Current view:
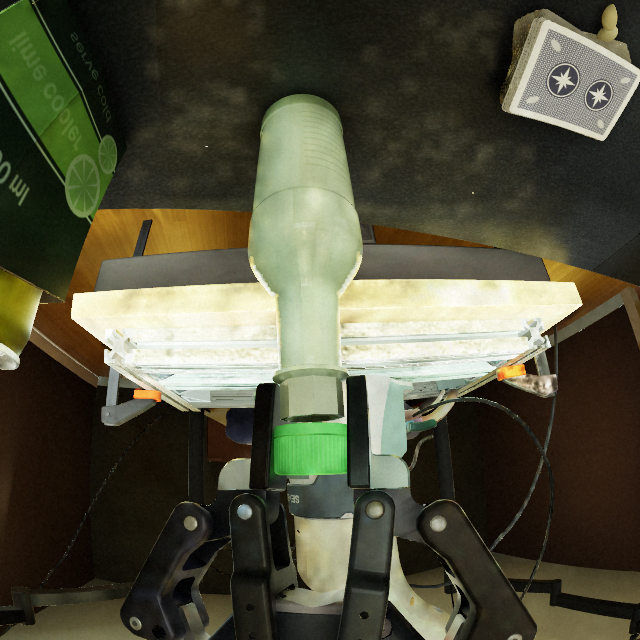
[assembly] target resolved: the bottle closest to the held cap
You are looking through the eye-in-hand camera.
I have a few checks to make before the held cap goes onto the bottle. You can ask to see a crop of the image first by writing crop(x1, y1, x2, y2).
crop(250, 370, 360, 480)
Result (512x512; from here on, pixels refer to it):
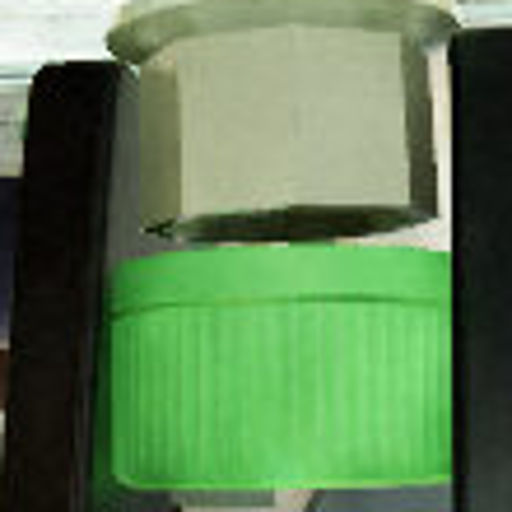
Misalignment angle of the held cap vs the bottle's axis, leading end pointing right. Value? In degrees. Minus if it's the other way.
1.6
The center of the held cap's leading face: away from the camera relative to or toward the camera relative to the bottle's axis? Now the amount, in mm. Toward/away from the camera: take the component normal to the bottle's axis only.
Can't tell exactly from this view: somewhere between 6.0 mm toward and 5.0 mm away. I'd look again from closer, or from another side.
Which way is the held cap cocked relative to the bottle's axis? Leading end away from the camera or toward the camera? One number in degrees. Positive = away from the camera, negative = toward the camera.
2.0
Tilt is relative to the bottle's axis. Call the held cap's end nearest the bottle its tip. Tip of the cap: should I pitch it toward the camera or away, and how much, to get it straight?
Toward, 2.0°
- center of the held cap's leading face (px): [294, 271]
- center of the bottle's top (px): [292, 226]
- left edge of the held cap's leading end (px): [113, 273]
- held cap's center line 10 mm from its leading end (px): [297, 408]
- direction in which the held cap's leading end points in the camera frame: [-0.03, -0.89, 0.45]
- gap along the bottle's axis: 3.1 mm
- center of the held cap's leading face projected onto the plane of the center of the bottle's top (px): [292, 230]
